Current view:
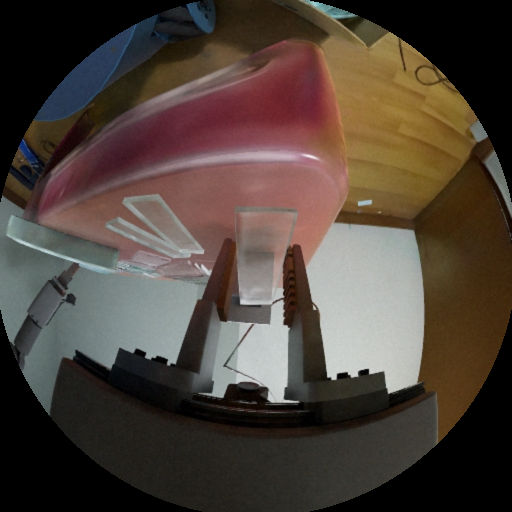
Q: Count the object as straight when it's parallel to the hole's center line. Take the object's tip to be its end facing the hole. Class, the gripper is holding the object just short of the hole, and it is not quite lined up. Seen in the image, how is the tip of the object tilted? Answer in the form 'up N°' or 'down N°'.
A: down 22°
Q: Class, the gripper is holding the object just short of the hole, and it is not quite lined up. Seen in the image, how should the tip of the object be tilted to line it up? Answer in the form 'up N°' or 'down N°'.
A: up 22°
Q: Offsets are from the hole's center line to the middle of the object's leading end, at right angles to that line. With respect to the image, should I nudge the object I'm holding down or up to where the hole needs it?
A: up
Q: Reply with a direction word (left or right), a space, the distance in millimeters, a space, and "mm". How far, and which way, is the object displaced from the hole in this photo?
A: right 11 mm
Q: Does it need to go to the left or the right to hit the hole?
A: left
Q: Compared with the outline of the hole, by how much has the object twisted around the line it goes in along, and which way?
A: Anticlockwise, 5°.
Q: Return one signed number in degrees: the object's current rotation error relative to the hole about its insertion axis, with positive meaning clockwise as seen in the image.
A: -5
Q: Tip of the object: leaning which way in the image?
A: Left
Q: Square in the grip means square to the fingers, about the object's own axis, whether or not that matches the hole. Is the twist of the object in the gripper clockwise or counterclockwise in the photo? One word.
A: counterclockwise
